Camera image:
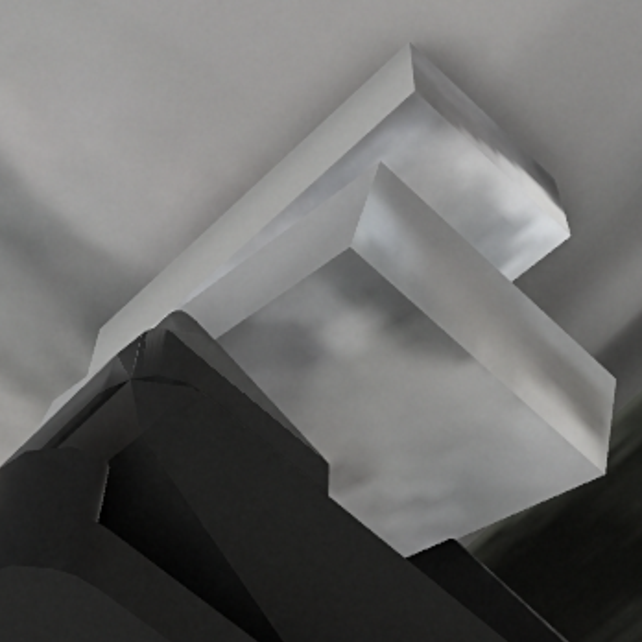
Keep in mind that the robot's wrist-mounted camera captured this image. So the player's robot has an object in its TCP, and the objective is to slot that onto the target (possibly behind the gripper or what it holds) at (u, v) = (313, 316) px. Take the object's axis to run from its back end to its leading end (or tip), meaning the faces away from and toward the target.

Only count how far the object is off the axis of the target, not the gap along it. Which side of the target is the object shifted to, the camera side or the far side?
The camera side, 1.8 mm.

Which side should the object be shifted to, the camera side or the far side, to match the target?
The far side, 1.8 mm.

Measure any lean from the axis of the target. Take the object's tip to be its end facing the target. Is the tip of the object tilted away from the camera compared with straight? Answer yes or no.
no

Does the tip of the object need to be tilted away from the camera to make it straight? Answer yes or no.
yes

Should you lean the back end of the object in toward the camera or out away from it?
toward

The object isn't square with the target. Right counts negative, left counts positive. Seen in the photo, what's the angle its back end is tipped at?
12°

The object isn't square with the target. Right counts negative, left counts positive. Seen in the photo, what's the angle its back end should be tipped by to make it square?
-12°

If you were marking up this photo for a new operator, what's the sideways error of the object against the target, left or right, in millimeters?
Left, 0.6 mm
